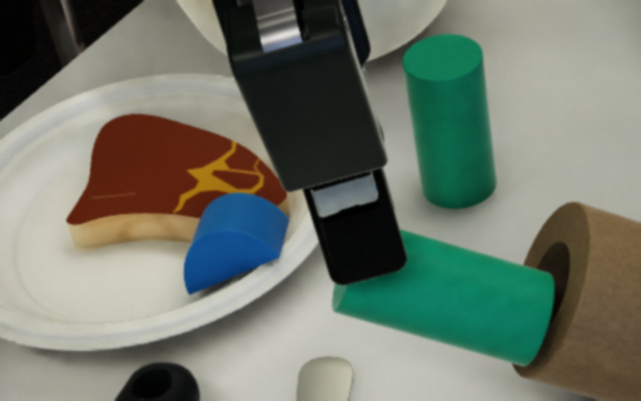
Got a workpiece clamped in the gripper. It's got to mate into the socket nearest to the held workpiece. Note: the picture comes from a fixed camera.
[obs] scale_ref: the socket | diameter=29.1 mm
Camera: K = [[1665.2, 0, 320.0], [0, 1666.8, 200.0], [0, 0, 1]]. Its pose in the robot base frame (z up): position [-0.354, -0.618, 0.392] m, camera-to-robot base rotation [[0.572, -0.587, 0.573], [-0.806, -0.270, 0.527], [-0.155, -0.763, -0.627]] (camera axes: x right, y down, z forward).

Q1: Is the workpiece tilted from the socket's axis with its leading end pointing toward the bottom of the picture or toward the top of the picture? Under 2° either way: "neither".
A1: neither

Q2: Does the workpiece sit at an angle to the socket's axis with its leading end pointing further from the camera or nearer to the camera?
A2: Nearer

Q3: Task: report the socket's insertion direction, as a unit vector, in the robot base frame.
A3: [0.49, -0.72, -0.50]

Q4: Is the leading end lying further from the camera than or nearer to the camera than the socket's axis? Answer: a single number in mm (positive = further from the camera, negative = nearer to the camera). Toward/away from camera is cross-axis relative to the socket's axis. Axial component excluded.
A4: -7

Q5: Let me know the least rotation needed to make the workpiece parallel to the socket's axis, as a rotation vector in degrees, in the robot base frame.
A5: [4, 1, 3]

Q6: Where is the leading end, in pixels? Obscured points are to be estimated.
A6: (536, 319)

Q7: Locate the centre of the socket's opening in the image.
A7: (547, 288)

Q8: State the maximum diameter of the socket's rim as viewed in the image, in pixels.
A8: 98

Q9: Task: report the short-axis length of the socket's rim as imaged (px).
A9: 35

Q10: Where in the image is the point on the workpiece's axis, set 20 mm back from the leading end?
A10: (472, 301)

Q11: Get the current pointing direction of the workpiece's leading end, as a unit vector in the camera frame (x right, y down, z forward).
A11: [0.95, 0.28, 0.12]

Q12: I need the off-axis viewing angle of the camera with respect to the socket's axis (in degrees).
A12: 69.2

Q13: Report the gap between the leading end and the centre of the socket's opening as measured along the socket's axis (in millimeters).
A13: 3

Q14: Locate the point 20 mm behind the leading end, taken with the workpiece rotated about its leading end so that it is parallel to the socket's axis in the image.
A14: (474, 300)

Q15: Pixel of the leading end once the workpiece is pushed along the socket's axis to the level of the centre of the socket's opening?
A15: (546, 322)

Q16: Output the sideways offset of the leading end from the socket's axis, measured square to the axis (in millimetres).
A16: 12
